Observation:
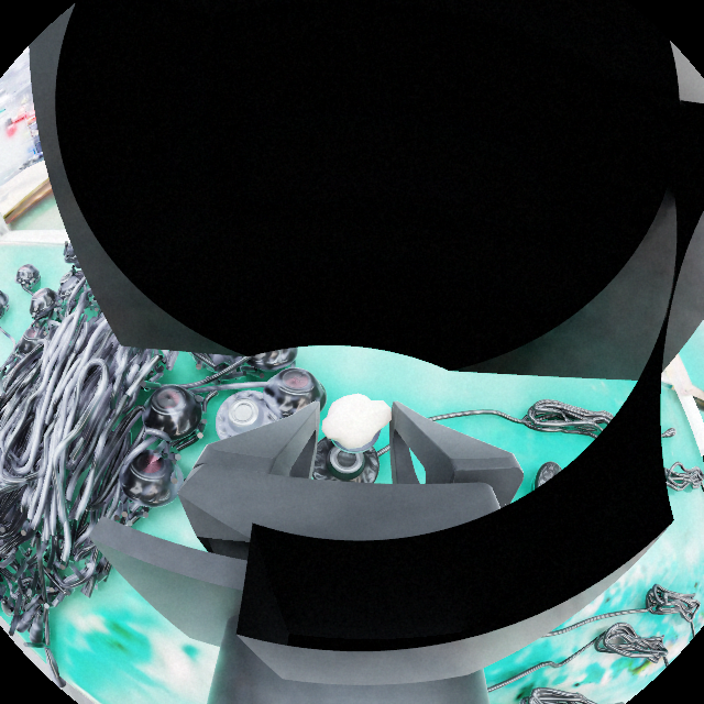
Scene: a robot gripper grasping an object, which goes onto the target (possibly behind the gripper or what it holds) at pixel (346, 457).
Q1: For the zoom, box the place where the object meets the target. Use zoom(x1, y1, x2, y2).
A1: zoom(290, 390, 420, 520)
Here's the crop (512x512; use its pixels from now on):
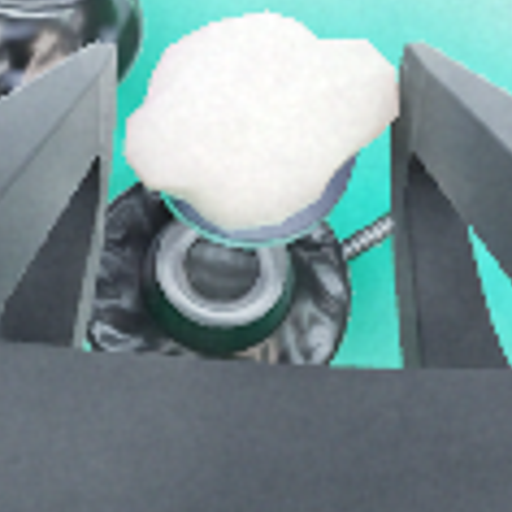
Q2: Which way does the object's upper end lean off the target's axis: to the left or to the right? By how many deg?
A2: 1° left
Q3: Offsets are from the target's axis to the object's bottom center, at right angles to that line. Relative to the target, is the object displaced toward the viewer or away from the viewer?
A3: Away from the viewer
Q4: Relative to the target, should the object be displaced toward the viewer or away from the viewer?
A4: Toward the viewer
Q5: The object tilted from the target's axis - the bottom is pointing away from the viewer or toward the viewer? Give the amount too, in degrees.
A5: 14° away
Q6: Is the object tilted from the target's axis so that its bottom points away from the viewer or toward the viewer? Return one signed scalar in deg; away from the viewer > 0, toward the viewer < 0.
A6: 14
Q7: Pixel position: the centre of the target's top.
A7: (222,264)
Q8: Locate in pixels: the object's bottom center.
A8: (252,146)
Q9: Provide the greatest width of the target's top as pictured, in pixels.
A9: 135
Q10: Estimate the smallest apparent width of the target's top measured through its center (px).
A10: 125
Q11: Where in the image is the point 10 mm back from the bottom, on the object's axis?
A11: (254,130)
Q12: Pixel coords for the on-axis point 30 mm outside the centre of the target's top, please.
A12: (245,187)
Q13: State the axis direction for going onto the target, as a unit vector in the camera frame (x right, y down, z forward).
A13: [-0.11, 0.60, 0.79]
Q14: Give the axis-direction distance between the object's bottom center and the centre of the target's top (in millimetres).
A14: 27.0
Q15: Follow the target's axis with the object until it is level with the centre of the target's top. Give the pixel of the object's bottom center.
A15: (230,220)
